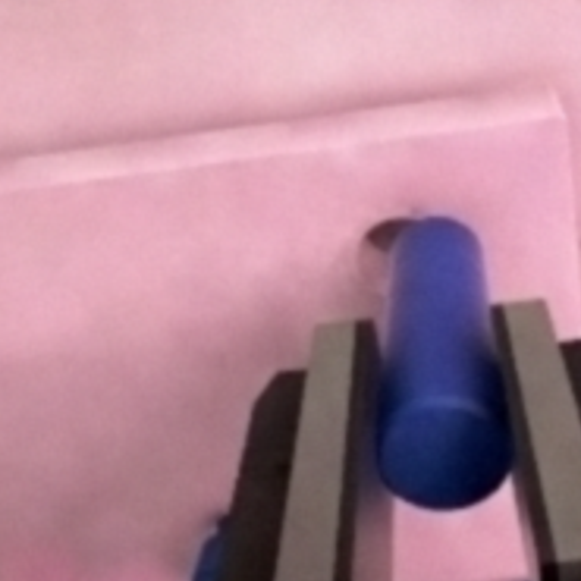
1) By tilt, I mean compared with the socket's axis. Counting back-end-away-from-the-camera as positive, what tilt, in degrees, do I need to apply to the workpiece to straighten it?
5 degrees

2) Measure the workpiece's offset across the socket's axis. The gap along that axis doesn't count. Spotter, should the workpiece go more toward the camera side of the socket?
No

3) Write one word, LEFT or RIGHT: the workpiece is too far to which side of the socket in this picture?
RIGHT
